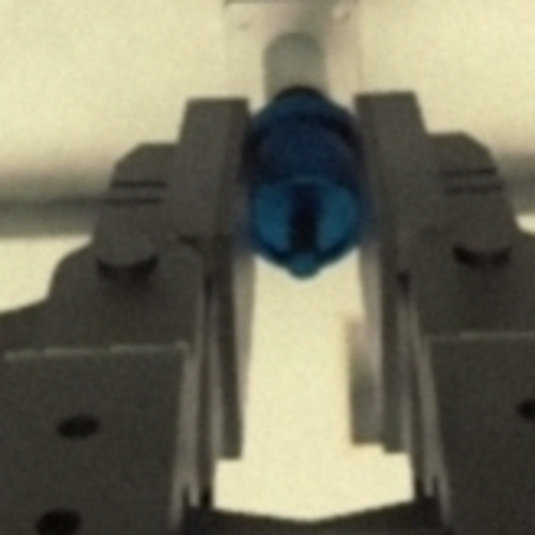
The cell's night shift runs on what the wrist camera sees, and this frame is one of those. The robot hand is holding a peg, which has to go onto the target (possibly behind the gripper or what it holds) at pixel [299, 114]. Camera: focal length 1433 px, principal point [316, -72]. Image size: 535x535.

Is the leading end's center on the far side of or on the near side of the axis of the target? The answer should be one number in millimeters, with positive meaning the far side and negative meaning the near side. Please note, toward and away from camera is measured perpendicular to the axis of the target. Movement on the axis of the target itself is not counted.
2.0
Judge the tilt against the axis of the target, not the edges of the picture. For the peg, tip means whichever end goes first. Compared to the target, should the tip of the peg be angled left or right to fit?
Left.
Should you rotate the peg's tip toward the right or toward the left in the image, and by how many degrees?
Toward the left, 2°
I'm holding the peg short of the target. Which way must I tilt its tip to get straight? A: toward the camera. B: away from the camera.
B
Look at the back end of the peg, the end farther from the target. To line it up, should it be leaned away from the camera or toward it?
Toward it
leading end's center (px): [303, 141]
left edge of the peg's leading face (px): [243, 145]
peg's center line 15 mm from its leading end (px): [304, 224]
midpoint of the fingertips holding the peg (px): [304, 202]
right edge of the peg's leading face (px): [364, 138]
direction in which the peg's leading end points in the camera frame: [-0.02, -0.46, 0.89]
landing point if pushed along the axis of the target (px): [302, 129]
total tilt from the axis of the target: 9 degrees
